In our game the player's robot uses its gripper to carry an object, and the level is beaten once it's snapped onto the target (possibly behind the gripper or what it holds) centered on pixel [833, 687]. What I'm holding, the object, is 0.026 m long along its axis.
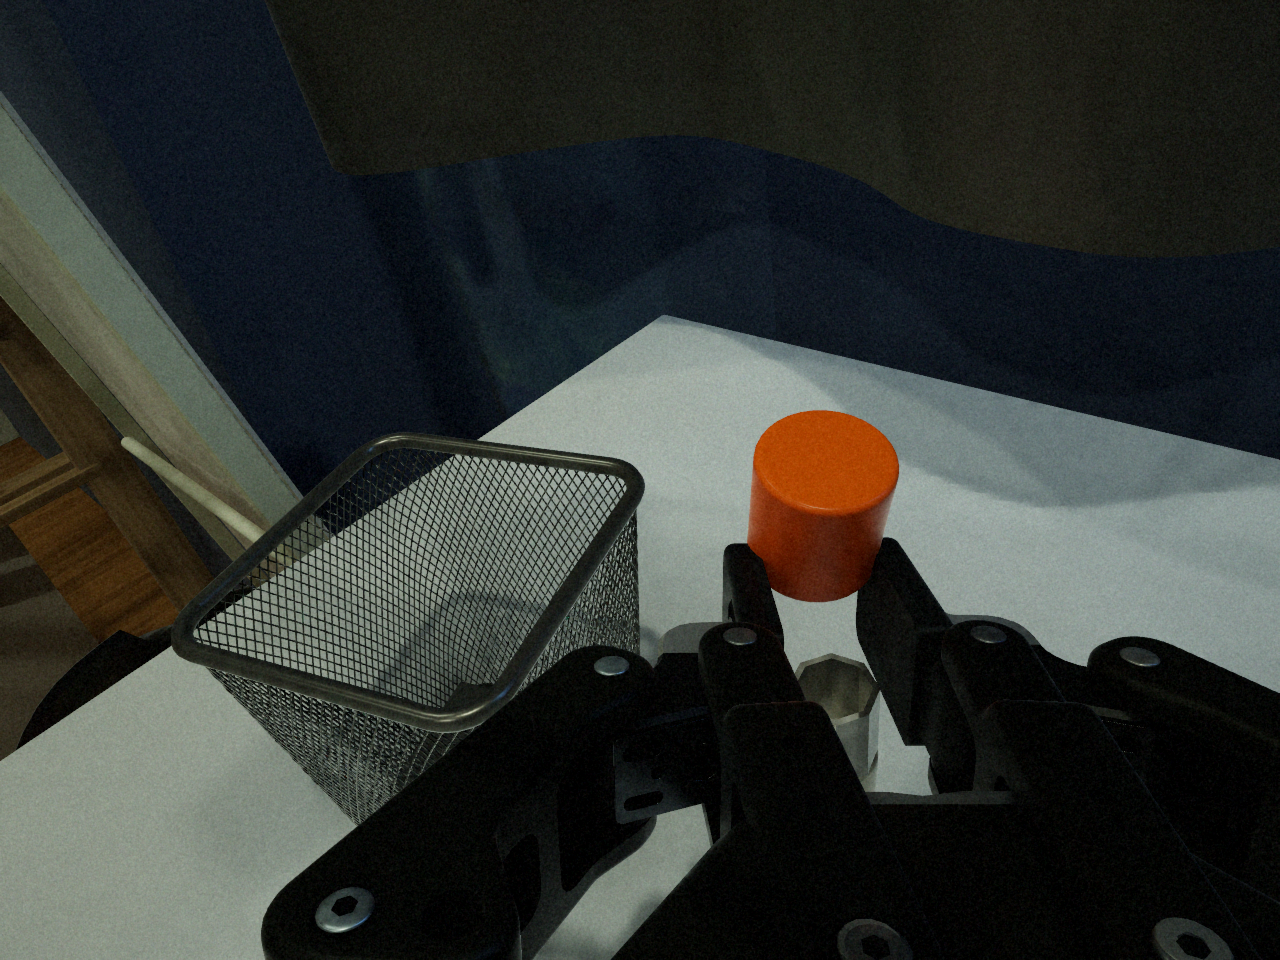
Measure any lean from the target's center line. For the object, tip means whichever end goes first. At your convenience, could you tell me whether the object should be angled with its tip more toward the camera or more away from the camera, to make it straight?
Toward

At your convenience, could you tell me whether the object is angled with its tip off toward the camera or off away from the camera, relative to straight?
Away

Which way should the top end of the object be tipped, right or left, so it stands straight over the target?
It should be tipped left.

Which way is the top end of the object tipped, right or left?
It's tipped right.

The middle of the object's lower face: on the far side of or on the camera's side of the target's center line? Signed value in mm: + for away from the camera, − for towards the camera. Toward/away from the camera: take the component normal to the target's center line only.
+3

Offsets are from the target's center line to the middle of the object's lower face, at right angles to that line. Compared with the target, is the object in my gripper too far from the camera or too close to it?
It's too far from the camera.

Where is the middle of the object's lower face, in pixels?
x=810, y=551

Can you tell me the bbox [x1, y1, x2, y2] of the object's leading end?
[746, 503, 875, 605]

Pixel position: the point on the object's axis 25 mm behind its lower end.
x=825, y=462

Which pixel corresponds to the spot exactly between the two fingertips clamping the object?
x=807, y=582

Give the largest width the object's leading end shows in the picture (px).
130 px

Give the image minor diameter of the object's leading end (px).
100 px

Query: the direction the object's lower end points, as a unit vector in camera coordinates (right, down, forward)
[0.05, 0.67, 0.74]

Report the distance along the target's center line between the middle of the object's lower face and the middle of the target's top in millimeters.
36 mm

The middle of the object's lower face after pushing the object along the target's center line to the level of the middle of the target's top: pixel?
x=815, y=676

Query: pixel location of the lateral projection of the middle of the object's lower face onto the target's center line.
x=831, y=562
